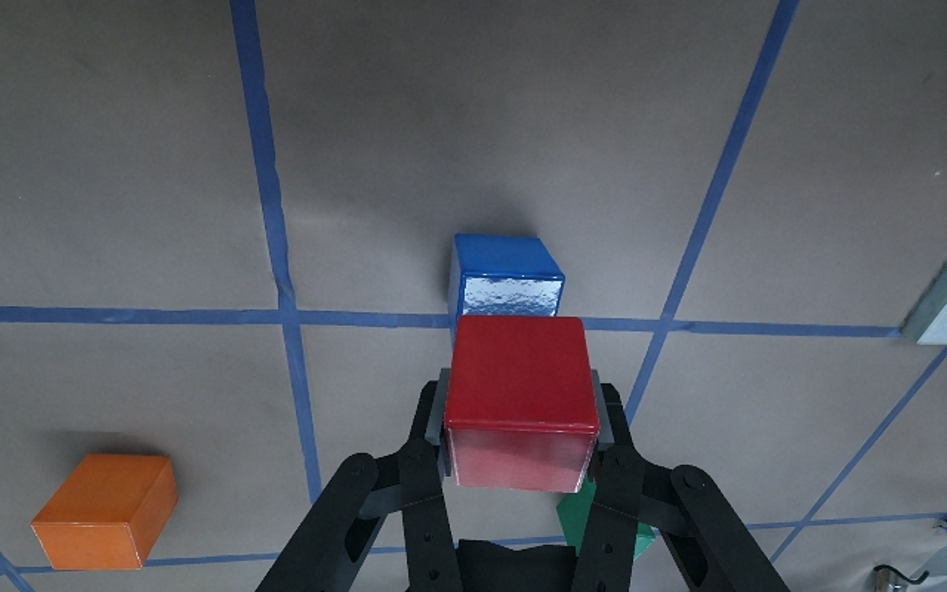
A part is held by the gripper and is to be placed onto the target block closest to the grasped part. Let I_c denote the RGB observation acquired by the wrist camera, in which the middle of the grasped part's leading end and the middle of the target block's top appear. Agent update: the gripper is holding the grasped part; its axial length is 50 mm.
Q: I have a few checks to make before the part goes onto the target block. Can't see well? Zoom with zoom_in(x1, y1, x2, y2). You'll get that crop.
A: zoom_in(310, 220, 640, 550)
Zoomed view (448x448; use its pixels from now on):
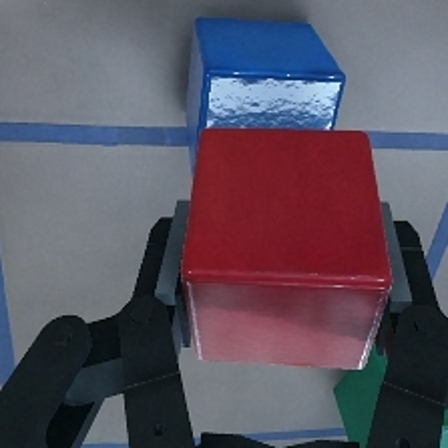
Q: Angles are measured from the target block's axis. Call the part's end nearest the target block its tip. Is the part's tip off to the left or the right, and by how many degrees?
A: The right, 14°
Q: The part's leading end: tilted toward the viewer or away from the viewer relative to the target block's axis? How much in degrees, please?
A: 10° toward
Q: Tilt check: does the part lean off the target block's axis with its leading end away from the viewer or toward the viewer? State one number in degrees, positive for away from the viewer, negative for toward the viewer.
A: -10
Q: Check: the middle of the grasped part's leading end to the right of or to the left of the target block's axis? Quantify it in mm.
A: 1 mm left
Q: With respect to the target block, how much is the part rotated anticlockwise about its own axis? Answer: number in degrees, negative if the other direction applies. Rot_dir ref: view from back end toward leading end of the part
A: 9
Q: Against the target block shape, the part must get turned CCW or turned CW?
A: CW
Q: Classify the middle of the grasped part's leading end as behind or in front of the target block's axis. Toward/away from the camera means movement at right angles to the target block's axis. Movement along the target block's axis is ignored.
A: Behind
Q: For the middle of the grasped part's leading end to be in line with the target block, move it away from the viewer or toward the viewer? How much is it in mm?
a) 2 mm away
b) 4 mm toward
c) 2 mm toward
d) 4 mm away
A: c
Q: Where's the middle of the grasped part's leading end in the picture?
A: [280, 178]
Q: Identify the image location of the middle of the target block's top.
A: [267, 135]
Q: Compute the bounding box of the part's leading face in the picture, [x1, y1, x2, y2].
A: [200, 123, 368, 224]
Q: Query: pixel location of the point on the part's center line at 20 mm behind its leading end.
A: [281, 230]
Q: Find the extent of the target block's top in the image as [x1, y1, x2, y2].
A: [193, 69, 348, 190]
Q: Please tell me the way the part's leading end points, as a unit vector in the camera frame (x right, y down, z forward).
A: [0.07, -0.68, 0.73]
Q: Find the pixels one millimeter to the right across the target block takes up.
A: 2.8
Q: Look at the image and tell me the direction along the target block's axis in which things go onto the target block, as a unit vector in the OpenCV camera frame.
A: [-0.11, -0.50, 0.86]
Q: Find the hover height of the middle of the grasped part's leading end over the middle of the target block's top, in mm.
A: 22
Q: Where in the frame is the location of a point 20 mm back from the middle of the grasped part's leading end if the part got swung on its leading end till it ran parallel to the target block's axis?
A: [295, 220]
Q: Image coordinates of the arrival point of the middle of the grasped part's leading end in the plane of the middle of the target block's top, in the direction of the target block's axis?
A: [267, 139]
